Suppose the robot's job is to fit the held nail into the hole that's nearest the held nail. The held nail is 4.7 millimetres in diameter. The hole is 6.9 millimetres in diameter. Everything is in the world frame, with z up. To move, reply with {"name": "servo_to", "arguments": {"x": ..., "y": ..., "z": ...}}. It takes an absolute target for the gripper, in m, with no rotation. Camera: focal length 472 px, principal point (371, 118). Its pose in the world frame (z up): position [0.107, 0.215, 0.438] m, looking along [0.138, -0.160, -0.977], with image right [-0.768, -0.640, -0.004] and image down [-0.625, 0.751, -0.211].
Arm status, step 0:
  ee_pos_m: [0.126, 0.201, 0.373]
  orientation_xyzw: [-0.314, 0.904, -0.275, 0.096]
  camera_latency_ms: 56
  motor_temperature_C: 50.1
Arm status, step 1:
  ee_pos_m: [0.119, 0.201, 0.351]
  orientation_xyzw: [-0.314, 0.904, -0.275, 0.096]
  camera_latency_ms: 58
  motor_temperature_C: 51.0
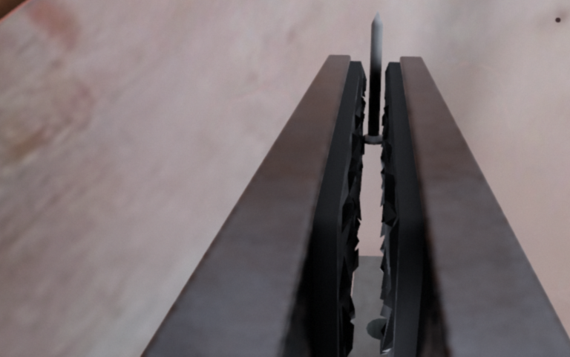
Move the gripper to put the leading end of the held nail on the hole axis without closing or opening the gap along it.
{"name": "servo_to", "arguments": {"x": 0.117, "y": 0.199, "z": 0.350}}
